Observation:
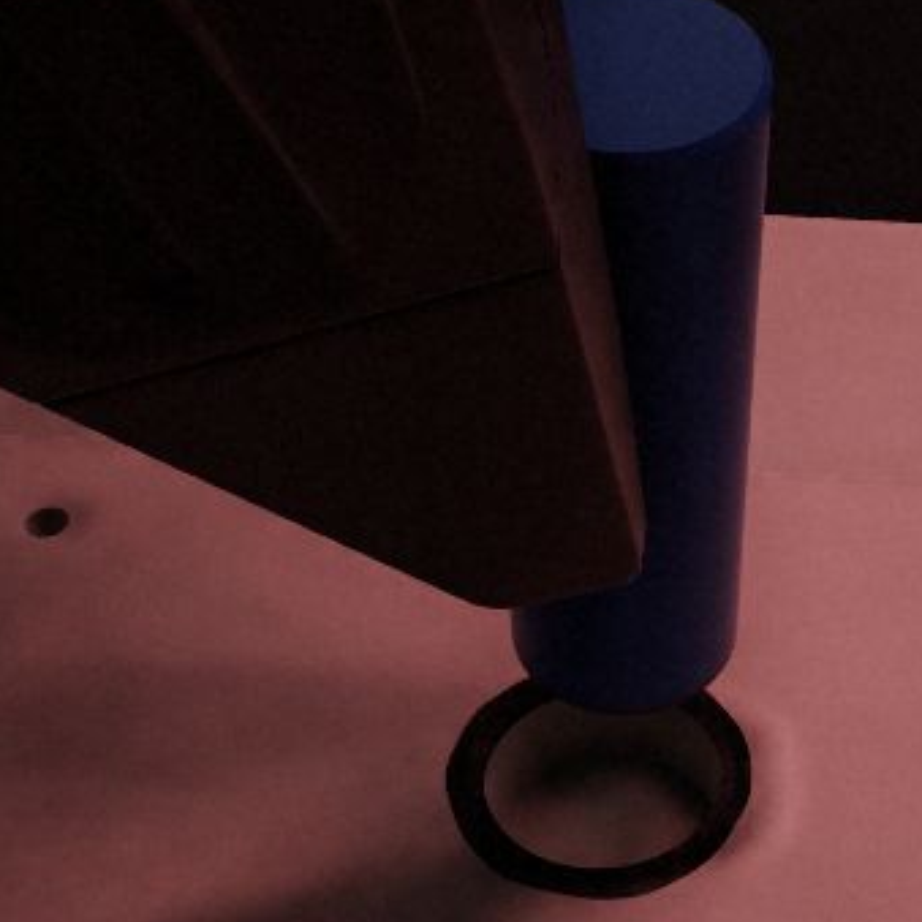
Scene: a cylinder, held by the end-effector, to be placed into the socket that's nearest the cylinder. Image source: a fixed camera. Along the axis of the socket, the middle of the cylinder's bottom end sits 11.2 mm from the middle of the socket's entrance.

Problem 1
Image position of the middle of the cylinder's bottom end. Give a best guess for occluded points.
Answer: x=625, y=627
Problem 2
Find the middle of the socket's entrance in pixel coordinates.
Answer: x=603, y=772
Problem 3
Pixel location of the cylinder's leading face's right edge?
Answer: x=737, y=623
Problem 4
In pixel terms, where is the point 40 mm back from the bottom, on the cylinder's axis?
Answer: x=624, y=195
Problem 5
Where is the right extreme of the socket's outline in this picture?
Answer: x=722, y=765
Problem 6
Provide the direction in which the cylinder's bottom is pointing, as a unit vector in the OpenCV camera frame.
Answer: [-0.09, 0.66, 0.75]
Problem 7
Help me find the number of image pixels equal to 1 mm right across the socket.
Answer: 14.0
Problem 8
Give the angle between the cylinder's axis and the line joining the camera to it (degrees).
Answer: 37°
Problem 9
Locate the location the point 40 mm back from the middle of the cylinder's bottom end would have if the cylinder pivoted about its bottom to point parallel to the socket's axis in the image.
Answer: x=608, y=151
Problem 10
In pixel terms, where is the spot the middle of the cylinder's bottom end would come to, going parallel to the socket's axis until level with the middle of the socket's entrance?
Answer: x=628, y=730
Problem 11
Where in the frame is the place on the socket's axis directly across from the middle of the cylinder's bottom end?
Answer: x=598, y=668
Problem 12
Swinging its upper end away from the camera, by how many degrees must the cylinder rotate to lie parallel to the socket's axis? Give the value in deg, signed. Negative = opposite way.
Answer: 6
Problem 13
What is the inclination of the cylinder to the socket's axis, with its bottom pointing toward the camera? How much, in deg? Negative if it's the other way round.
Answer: -6
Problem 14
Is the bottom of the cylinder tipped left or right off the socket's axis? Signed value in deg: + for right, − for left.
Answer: -1
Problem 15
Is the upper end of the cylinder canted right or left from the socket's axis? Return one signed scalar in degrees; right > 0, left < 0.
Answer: 1
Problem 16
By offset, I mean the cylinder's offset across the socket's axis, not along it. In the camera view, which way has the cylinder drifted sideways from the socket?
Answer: To the right
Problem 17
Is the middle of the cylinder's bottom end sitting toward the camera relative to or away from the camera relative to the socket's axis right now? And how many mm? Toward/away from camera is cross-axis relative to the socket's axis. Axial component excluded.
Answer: away, 3.7 mm
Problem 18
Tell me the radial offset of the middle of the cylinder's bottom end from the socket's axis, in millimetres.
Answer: 4.2 mm
